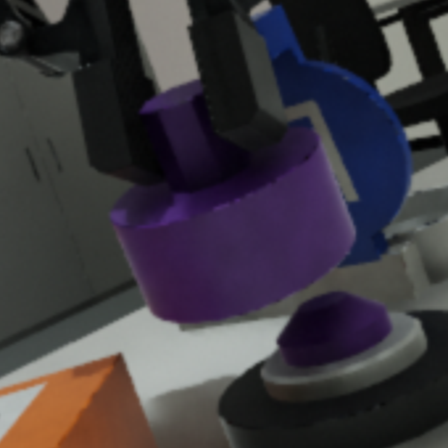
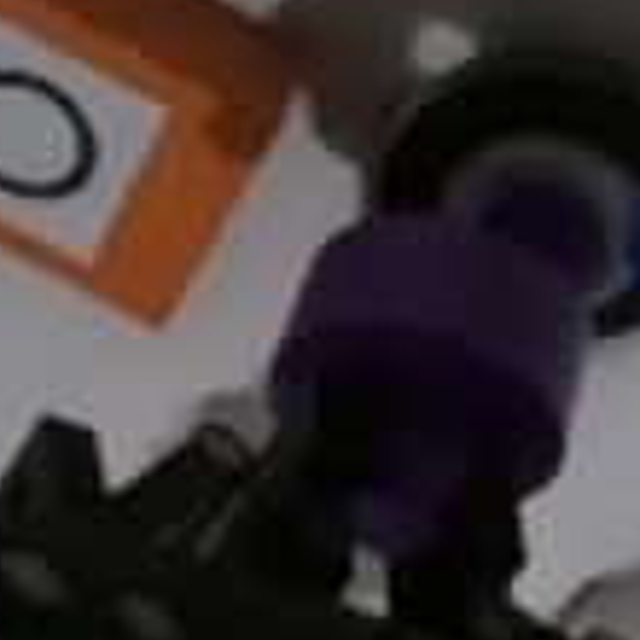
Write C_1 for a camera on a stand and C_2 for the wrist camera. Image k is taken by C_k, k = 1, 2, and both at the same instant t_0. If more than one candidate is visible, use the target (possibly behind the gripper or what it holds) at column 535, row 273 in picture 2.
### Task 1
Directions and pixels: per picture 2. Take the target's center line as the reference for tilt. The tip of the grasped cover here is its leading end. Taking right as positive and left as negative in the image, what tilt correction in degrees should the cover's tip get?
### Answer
-3°
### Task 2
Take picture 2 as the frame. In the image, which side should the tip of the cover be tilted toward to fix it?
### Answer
Left
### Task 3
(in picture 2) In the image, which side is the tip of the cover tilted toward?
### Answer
Right
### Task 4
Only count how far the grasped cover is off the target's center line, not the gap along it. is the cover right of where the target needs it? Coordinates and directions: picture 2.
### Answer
no
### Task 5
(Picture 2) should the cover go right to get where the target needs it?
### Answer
yes
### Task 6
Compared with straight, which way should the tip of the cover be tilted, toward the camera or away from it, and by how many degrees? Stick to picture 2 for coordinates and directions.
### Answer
Away from the camera, 9°
